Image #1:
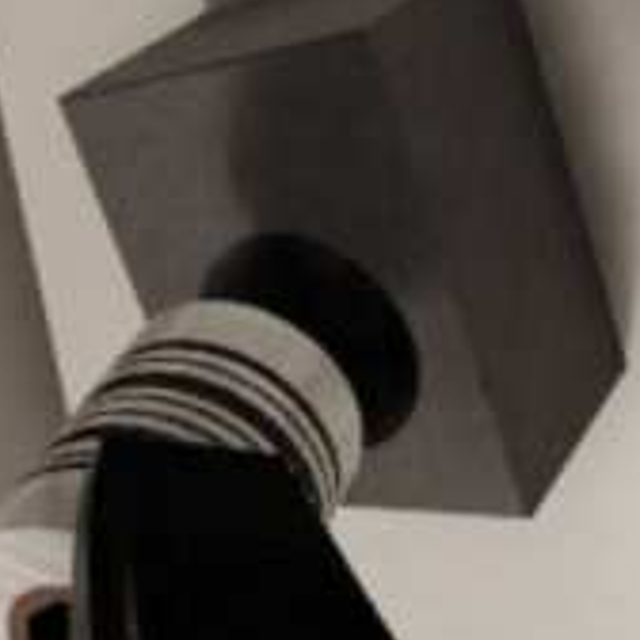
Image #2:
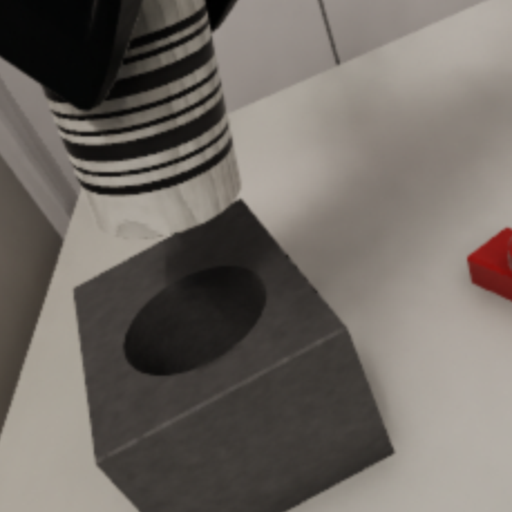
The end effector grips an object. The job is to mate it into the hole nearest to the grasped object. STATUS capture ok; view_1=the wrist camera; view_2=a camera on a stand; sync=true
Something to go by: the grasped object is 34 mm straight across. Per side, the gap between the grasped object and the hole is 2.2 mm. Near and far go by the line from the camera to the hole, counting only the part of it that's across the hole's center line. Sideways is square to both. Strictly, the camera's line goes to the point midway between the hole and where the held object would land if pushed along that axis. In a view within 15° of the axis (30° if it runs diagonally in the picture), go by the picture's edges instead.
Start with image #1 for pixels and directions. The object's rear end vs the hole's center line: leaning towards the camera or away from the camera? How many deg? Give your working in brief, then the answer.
Leading end at x=238, y=410
10 mm back along its center line: x=211, y=454
If it were straight, that would be at x=197, y=452
The difference has a component of 6.8 px towards the camera
At about 4.97 px/mm, that's 6.8 / 4.97 = 1.4 mm
Its rear end leans asin(1.4 / 10) = 8° that way, so its leading end points away from the camera
So: towards, 8 degrees

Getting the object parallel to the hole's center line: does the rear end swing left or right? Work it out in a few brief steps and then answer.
Leading end at x=238, y=410
10 mm back along its center line: x=211, y=454
If it were straight, that would be at x=197, y=452
The difference has a component of 11.8 px right
At about 7.93 px/mm, that's 11.8 / 7.93 = 1.5 mm
Its rear end leans asin(1.5 / 10) = 9° that way, so its leading end points left
So: left

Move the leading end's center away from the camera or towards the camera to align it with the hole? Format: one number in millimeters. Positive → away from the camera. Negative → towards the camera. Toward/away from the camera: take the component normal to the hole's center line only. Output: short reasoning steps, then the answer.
Image #1: leading end at x=238, y=410, hole at x=303, y=345
Image #2: leading end at x=167, y=198, hole at x=193, y=316
Let g be the gap along the axis, d the offset away from image #1's camera, and s the offset to the right in image #1
s ≈ 0.0 mm
In image #1 it looks 12.4 mm out along the axis: 0.7 g + 0.72 d = 12.4
In image #2 it looks 25.8 mm out along the axis: 0.83 g - 0.27 d - 0.48 s = 25.8
Solving: g = 27.9 mm, d = -9.9 mm
So: 9.9

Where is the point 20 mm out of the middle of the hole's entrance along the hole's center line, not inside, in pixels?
x=235, y=414

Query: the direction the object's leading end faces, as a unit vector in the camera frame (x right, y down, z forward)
[0.41, -0.45, 0.79]

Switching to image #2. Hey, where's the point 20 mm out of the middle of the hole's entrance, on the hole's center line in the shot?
x=155, y=252

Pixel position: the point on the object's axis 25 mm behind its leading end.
x=134, y=85

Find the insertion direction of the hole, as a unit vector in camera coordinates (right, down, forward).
[0.38, 0.70, 0.61]

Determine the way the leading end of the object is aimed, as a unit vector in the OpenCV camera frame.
[0.19, 0.75, 0.63]

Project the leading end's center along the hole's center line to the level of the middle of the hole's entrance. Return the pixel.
x=216, y=290

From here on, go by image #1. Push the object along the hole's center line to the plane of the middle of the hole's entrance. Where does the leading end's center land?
x=337, y=311

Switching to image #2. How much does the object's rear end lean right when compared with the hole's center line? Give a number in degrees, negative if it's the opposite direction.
11

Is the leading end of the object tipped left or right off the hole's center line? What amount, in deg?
left, 11 degrees
